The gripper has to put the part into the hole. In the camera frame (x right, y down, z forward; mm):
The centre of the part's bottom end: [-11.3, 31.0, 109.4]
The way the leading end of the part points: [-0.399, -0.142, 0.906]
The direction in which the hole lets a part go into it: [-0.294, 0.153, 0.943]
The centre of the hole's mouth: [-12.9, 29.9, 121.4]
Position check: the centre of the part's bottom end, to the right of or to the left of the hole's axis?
Left
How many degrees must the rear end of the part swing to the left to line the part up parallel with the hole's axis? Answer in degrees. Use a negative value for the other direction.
7
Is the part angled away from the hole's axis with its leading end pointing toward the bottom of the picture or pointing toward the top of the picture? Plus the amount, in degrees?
Up, 17°
